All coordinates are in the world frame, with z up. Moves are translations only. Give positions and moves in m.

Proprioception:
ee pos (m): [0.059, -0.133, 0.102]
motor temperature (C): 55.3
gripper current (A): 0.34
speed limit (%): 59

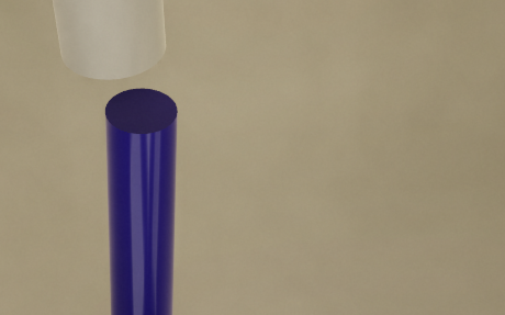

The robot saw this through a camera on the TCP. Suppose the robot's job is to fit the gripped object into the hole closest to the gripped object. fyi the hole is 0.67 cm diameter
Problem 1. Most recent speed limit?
59%
